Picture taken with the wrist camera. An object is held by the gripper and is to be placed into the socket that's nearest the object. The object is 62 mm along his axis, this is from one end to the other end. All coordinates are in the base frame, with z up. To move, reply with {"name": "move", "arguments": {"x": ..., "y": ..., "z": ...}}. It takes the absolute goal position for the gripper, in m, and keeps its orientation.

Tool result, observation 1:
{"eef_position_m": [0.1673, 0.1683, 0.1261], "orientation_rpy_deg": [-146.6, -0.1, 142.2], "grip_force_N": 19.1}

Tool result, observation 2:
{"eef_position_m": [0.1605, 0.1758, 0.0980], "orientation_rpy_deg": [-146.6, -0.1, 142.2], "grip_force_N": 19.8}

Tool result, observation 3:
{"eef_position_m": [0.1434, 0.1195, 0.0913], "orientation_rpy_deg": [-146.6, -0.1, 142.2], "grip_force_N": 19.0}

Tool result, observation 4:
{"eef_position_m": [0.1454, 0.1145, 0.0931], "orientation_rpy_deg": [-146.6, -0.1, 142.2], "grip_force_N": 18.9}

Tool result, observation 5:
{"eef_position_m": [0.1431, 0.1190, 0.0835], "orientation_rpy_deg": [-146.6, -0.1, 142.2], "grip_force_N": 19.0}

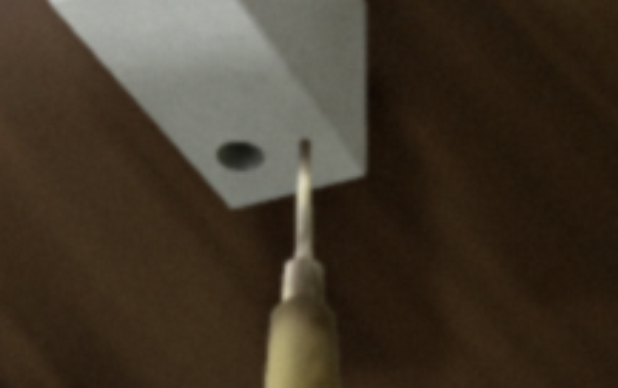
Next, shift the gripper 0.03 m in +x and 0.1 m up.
{"name": "move", "arguments": {"x": 0.1731, "y": 0.1190, "z": 0.1835}}

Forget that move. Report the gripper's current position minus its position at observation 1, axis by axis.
[-0.0242, -0.0493, -0.0426]

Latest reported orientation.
[-146.6, -0.1, 142.2]
